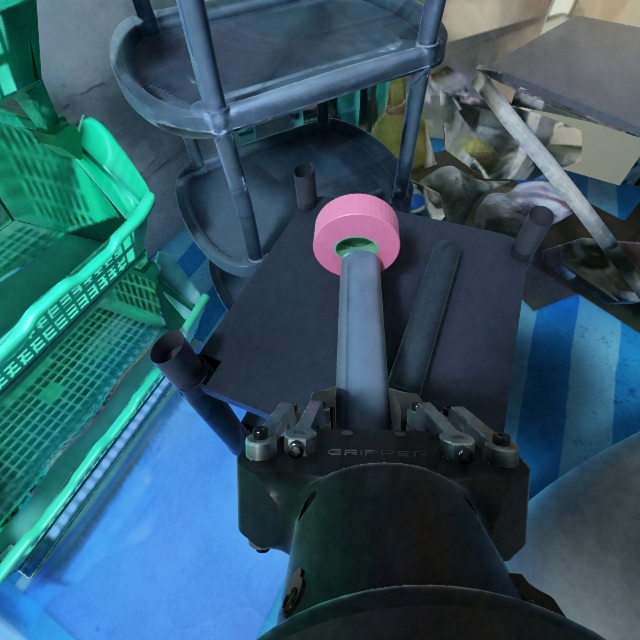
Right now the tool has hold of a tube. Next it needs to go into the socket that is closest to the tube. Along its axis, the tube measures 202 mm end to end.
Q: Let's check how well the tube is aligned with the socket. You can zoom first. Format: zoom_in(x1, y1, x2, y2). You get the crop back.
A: zoom_in(290, 190, 470, 370)
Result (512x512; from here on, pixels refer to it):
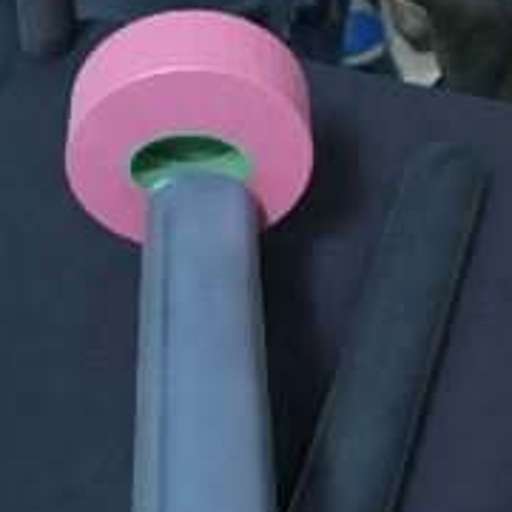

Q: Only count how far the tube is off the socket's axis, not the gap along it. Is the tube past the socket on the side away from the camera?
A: Yes

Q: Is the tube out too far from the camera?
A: Yes

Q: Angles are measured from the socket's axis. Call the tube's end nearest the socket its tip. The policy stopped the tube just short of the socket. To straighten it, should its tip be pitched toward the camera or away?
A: Its tip should be pitched toward the camera.

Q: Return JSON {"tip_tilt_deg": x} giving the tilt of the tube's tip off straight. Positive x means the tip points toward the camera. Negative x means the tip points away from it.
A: {"tip_tilt_deg": -8.6}

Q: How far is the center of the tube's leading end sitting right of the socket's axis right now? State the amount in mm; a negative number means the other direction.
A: 3.3

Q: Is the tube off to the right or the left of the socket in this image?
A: The right

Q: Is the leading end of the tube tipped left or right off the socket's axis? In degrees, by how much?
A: left, 0.5°

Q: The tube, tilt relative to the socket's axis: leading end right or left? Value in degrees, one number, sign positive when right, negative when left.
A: -0.5

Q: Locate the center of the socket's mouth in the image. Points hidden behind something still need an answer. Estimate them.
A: (188, 168)

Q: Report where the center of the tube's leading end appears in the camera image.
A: (198, 203)

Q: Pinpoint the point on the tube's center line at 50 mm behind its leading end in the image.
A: (200, 315)

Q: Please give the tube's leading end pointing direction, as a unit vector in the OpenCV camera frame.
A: [0.07, -0.72, 0.69]

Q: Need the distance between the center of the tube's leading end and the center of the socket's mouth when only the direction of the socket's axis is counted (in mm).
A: 4.5 mm

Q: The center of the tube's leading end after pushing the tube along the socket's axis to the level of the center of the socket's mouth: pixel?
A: (198, 193)
